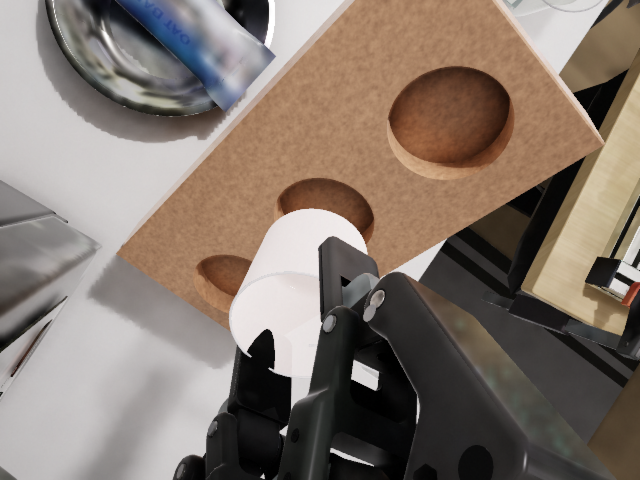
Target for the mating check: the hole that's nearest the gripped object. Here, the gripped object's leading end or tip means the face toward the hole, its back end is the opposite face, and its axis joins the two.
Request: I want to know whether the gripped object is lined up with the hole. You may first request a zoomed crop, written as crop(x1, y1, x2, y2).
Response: crop(180, 120, 470, 410)
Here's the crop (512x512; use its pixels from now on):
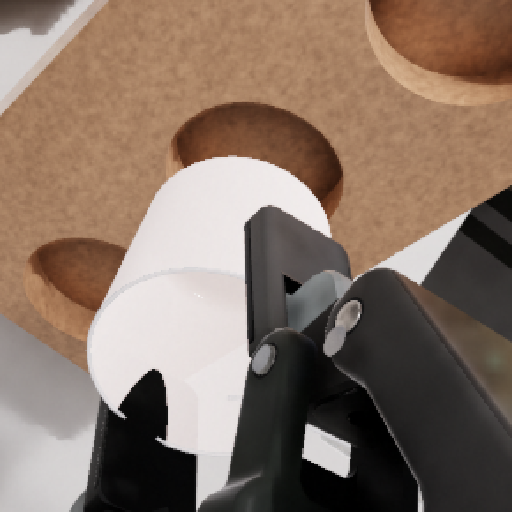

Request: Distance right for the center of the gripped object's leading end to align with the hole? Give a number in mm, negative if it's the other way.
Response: 0.1

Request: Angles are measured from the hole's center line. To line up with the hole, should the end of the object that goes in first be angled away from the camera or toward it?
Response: toward

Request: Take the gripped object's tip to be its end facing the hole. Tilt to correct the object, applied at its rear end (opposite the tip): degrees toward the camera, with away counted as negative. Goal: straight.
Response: -8°
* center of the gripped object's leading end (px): (239, 233)
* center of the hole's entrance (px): (253, 178)
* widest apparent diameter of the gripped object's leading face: 179 px
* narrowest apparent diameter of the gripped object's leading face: 148 px
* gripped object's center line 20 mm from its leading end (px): (227, 282)
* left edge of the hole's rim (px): (166, 156)
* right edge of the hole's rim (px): (340, 200)
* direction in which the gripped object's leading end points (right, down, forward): [0.12, -0.53, 0.84]
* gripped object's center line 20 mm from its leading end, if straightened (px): (224, 292)
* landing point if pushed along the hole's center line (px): (253, 177)
